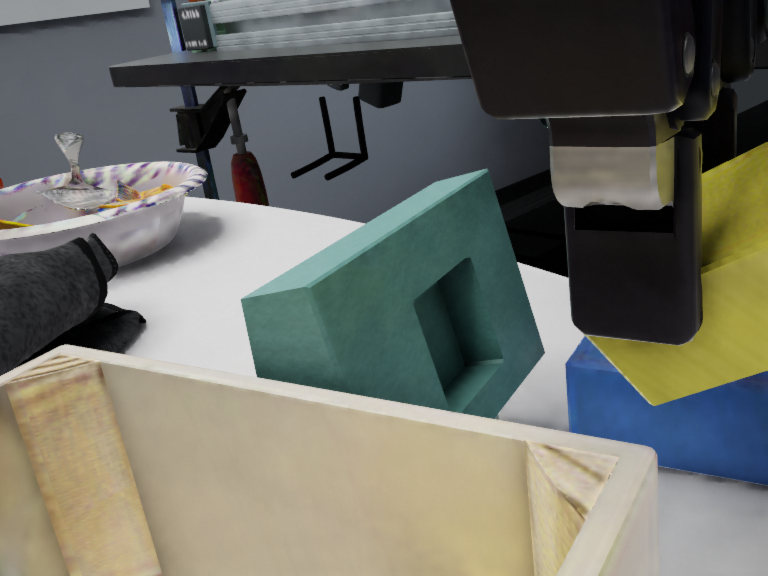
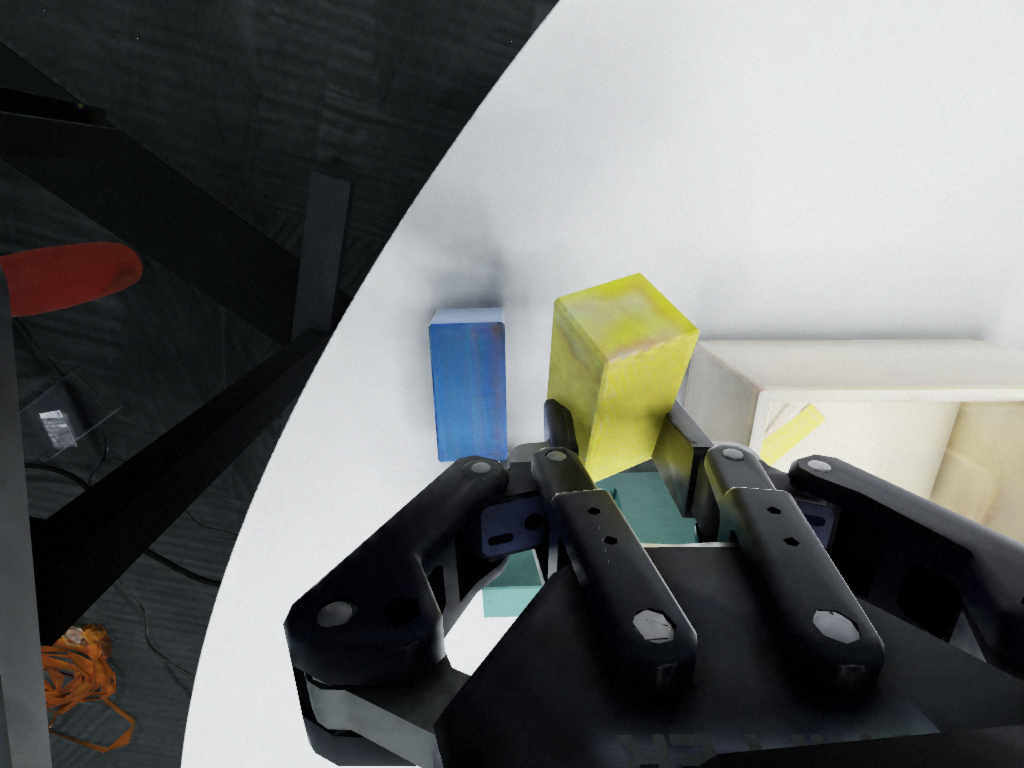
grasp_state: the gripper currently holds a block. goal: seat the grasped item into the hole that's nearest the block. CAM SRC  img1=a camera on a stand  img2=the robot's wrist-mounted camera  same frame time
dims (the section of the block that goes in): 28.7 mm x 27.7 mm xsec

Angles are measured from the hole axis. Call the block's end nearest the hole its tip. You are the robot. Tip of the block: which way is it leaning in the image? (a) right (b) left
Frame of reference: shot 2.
b
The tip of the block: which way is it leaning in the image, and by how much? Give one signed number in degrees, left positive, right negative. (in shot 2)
3°
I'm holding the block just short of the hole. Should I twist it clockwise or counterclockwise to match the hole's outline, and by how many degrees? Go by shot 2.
Clockwise, 23 degrees.
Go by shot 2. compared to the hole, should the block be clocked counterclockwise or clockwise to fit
clockwise
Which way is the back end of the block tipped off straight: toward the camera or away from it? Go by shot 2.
The back end is tipped toward the camera.
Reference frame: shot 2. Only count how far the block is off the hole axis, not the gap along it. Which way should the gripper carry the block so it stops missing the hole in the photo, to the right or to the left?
It should carry it to the left.
